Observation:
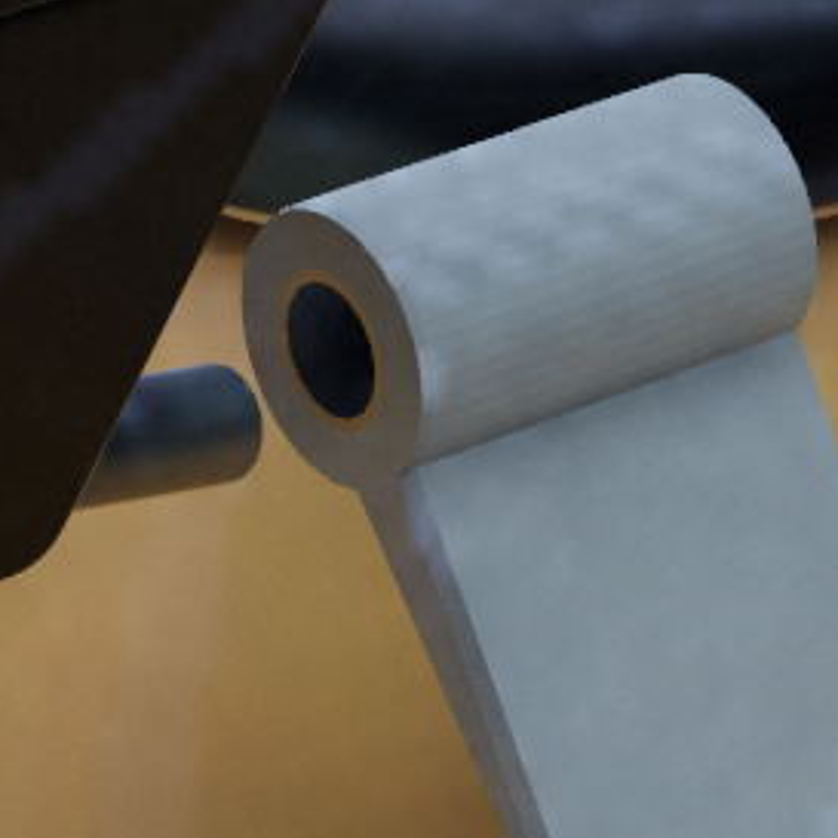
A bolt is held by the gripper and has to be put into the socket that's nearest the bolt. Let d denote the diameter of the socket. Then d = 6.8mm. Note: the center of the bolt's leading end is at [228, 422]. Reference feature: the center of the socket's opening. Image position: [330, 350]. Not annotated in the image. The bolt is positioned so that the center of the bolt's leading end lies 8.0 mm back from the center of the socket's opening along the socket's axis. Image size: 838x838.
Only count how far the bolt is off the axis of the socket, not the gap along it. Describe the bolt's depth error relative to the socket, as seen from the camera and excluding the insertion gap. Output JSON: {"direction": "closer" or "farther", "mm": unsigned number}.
{"direction": "closer", "mm": 1.8}

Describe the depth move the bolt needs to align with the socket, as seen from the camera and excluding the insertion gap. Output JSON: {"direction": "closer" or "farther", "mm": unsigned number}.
{"direction": "farther", "mm": 1.8}

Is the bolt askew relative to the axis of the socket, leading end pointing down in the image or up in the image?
down

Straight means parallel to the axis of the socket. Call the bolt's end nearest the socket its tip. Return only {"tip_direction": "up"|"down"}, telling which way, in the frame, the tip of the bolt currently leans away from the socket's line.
{"tip_direction": "down"}

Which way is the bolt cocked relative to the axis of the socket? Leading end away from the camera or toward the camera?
away

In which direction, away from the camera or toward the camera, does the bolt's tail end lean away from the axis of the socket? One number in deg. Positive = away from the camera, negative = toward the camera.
-6

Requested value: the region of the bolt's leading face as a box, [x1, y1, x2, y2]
[190, 362, 267, 481]

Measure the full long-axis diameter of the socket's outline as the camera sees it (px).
142 px

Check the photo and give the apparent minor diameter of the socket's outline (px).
78 px

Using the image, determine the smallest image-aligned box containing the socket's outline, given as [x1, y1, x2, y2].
[286, 282, 375, 418]

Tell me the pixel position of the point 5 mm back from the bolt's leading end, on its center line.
[146, 436]

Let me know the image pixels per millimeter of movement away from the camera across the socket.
11.5

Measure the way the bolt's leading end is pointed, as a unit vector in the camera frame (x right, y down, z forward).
[0.77, -0.14, 0.63]

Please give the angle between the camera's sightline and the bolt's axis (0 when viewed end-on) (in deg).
51°

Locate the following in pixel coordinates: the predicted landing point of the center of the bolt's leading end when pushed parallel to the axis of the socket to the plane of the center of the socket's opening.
[361, 374]

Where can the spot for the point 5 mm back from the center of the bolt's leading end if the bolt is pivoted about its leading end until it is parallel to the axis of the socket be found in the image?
[144, 451]
